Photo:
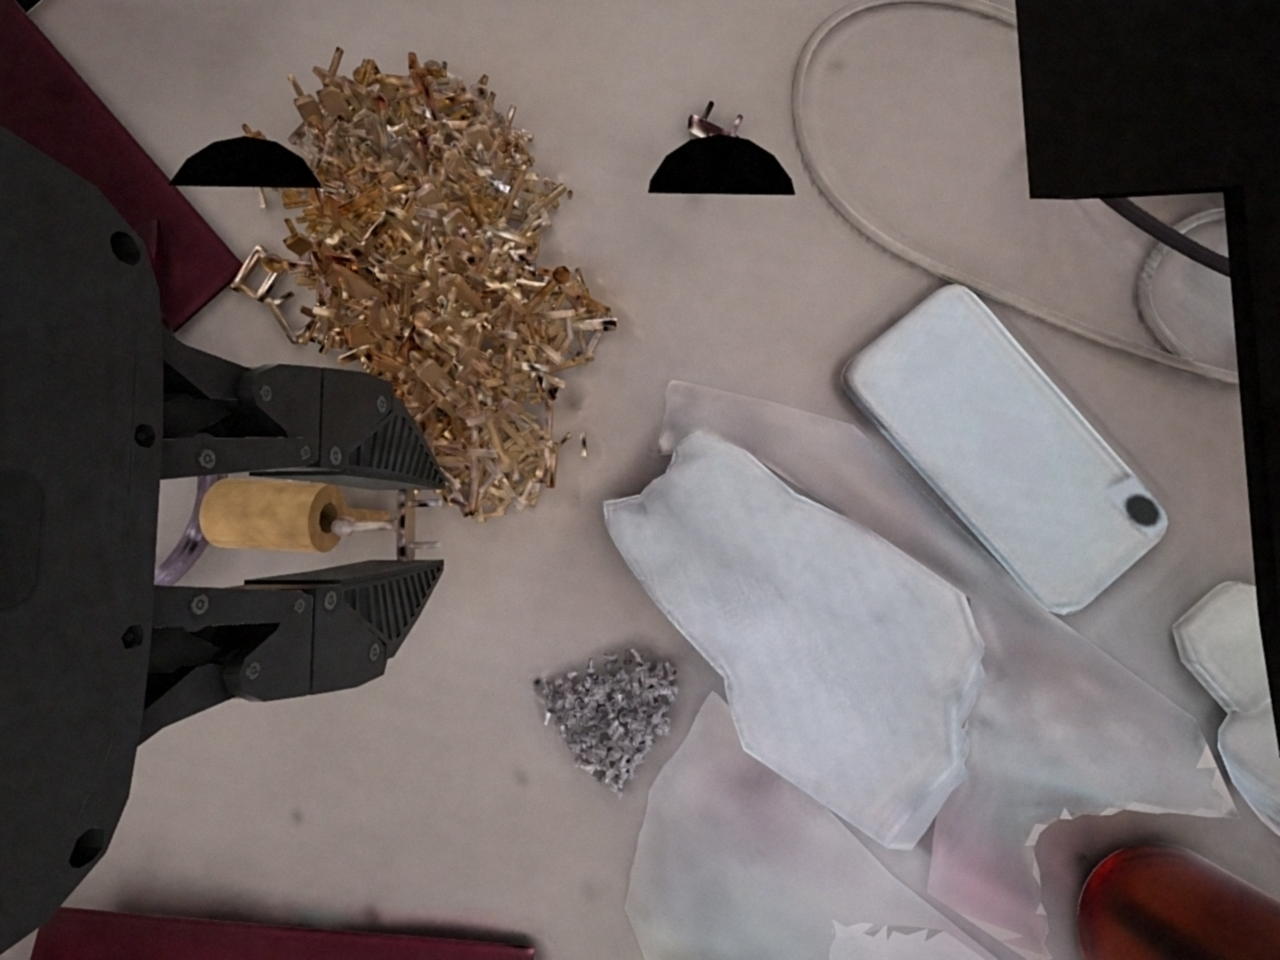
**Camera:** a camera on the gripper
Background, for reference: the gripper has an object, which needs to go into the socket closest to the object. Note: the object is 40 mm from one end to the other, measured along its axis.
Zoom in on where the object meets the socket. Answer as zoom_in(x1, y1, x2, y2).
zoom_in(310, 450, 450, 590)
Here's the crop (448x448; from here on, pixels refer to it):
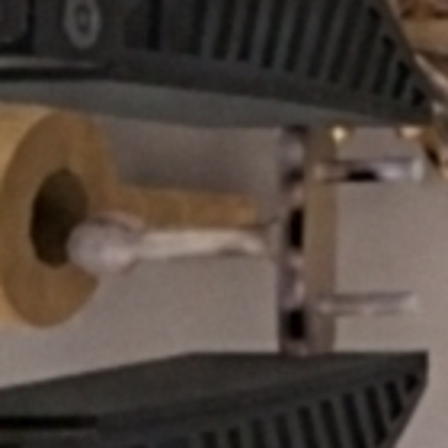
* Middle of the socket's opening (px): (59, 218)
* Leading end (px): (78, 245)
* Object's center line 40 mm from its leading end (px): (419, 235)
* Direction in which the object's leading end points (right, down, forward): [-1.00, 0.03, 0.07]
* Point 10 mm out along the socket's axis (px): (146, 222)
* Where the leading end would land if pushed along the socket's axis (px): (58, 244)
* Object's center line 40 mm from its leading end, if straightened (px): (427, 265)
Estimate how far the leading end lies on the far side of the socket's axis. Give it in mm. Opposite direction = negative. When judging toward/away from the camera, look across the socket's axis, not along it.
0.4
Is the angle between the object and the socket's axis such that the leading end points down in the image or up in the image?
Down
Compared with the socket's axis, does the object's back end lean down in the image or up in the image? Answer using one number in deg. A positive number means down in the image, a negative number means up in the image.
-5
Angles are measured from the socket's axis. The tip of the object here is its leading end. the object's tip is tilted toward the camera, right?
no
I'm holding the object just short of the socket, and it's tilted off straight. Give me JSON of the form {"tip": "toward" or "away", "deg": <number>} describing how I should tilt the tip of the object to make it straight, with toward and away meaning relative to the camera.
{"tip": "toward", "deg": 4}
